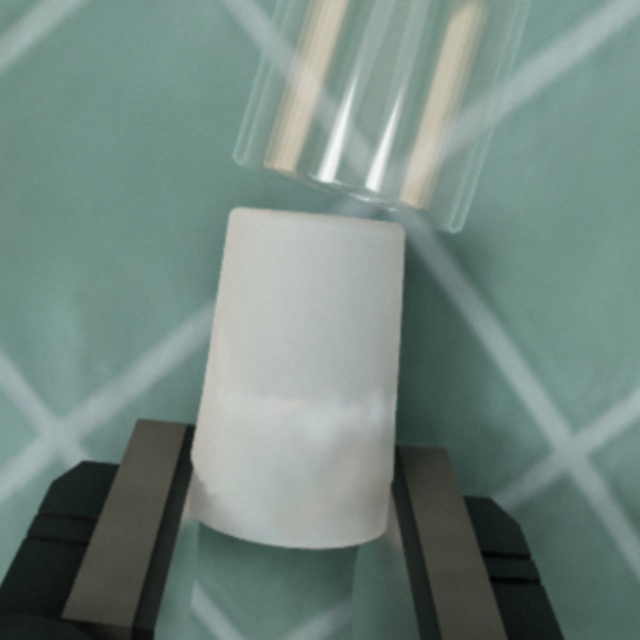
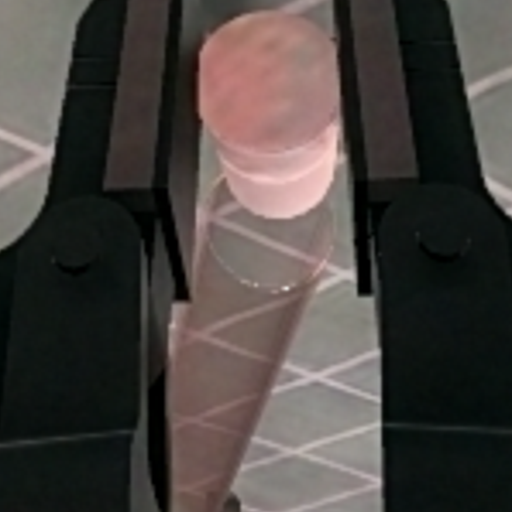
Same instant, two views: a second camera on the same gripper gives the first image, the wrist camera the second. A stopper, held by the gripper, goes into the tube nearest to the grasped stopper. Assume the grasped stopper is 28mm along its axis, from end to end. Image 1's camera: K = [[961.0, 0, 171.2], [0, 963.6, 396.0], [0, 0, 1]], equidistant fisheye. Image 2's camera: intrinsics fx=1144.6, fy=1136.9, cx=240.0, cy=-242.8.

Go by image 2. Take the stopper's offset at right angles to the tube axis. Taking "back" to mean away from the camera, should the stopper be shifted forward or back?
forward

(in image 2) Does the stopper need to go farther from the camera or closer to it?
Closer to the camera, by 7.0 mm.

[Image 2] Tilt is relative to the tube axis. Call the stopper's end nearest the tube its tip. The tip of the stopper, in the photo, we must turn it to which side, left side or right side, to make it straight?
left

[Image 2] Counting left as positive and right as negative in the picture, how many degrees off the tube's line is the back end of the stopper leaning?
10°

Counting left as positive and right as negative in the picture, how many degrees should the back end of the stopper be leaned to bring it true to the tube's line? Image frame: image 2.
-10°

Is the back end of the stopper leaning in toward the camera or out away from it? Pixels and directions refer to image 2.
toward
